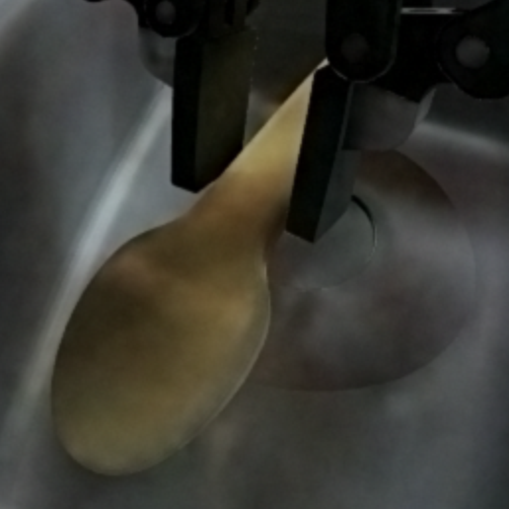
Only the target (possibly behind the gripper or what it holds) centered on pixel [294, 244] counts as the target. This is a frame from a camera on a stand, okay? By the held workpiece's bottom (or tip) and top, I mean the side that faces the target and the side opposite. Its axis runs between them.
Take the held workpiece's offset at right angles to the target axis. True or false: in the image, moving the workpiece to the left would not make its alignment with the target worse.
False
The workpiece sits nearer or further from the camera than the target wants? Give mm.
Further, 4 mm.
